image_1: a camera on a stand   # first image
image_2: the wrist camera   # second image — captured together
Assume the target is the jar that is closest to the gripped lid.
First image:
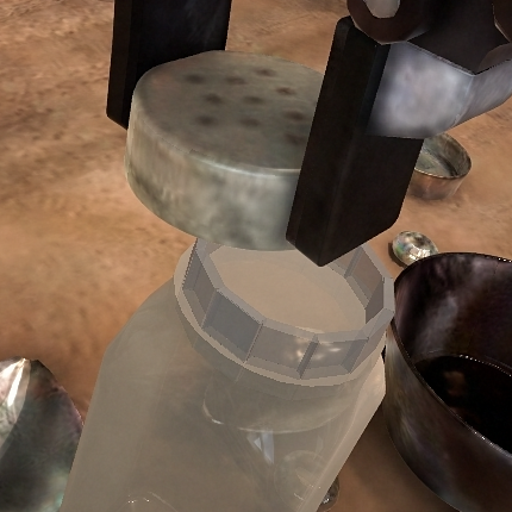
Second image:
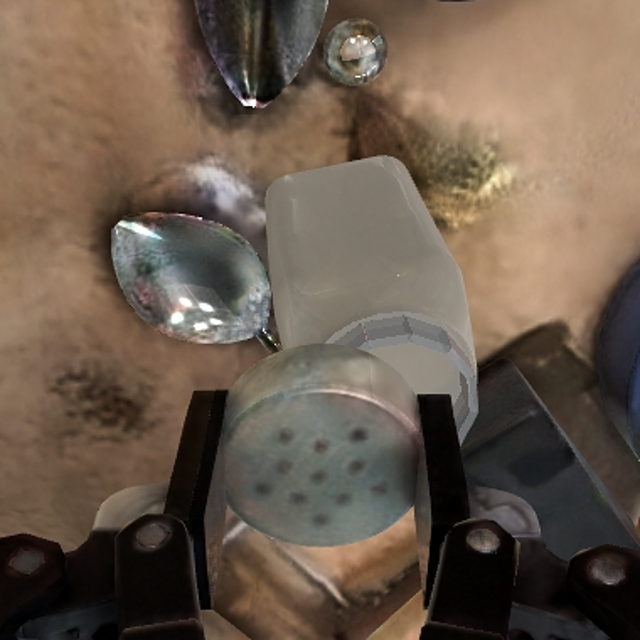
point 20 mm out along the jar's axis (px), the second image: [414, 463]
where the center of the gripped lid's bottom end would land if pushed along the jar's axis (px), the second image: [318, 410]
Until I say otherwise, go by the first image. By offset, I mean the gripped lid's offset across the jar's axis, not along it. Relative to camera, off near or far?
Far
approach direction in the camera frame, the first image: [-0.27, 0.79, 0.54]
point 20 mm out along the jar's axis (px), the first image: [339, 169]
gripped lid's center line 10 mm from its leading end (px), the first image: [250, 132]
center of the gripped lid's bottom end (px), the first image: [240, 181]
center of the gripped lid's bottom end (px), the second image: [321, 423]
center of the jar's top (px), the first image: [297, 263]
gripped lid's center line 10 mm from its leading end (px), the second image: [320, 454]
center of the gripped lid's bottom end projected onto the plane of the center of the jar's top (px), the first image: [231, 204]
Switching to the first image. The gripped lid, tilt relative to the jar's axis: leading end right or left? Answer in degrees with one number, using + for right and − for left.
7
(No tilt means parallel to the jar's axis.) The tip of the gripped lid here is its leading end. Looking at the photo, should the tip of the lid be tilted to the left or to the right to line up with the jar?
To the left.
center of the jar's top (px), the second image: [397, 408]
